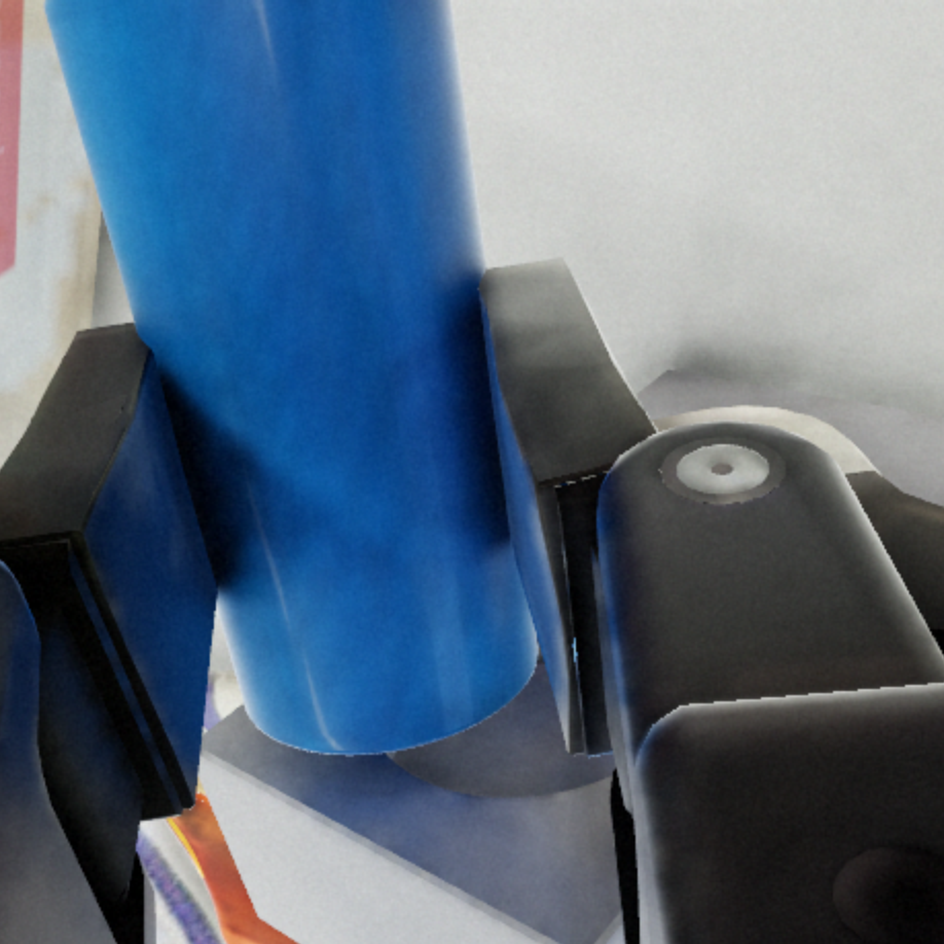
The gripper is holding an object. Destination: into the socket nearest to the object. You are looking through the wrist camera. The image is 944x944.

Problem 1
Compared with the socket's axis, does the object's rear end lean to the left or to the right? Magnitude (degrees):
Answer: Right, 1.6°

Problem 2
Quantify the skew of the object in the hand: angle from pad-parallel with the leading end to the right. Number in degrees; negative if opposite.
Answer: 1.2

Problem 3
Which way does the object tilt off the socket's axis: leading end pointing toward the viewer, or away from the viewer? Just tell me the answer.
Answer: Toward

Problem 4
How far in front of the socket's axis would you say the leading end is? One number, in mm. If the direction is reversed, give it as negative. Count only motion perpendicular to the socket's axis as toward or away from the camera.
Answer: 1.9

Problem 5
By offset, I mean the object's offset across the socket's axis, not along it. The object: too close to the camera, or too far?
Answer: Too close

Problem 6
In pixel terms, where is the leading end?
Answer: (392, 673)

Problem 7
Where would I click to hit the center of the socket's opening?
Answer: (528, 679)

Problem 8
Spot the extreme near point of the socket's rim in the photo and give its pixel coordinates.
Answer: (560, 792)

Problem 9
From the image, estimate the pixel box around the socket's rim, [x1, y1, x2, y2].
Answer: [367, 584, 695, 797]

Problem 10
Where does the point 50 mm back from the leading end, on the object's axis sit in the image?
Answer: (275, 115)

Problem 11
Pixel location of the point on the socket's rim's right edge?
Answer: (688, 645)

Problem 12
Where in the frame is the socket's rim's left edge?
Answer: (367, 712)

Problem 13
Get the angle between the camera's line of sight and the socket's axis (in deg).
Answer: 50.8°

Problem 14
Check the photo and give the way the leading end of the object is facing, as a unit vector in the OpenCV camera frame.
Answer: [0.15, 0.86, 0.48]

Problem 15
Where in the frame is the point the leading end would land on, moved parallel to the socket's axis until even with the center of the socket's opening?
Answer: (403, 717)
